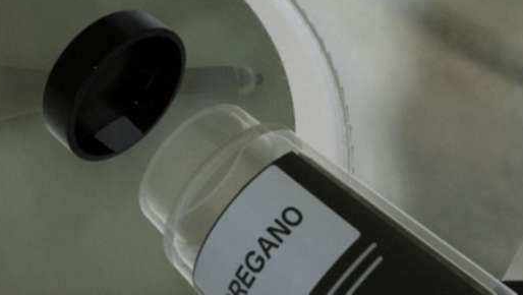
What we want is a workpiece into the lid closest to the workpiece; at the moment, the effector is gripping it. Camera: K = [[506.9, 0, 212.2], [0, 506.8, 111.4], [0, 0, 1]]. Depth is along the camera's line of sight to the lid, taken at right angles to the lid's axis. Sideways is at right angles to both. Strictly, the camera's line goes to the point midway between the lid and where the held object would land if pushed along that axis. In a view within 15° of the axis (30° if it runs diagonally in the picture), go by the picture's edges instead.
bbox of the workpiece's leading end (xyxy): [139, 103, 248, 221]
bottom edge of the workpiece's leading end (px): [151, 219]
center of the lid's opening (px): [132, 98]
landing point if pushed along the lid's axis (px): [126, 107]
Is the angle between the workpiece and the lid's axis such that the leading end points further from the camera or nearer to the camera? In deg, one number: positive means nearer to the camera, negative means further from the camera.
-10
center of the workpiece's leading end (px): [197, 164]
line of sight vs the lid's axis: 59°
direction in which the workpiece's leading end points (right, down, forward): [-0.66, -0.52, 0.54]
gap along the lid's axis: 28.0 mm
